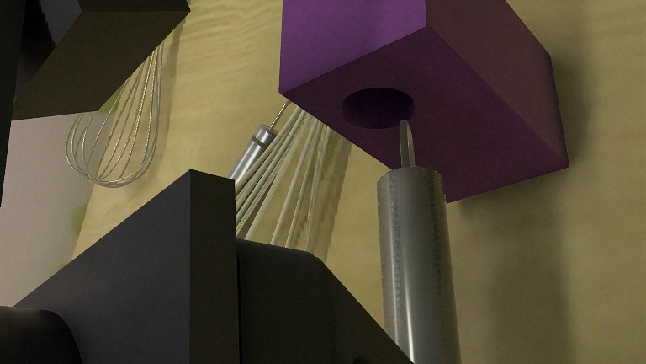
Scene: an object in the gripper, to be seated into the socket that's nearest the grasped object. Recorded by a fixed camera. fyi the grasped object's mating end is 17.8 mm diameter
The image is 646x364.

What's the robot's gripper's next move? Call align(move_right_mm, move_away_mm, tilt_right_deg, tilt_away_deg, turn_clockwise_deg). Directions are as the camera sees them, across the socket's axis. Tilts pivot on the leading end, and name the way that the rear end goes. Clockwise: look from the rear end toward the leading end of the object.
align(-7.4, -3.5, -1, 1, 0)
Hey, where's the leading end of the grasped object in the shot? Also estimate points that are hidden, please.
(405, 122)
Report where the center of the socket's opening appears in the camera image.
(377, 109)
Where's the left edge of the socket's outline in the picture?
(340, 111)
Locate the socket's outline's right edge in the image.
(415, 107)
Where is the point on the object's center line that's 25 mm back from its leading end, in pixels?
(411, 203)
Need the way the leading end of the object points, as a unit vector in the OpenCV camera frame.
[-0.01, -0.88, 0.47]
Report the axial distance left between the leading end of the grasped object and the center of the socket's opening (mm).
2.6
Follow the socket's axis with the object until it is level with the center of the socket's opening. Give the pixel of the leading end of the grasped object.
(404, 114)
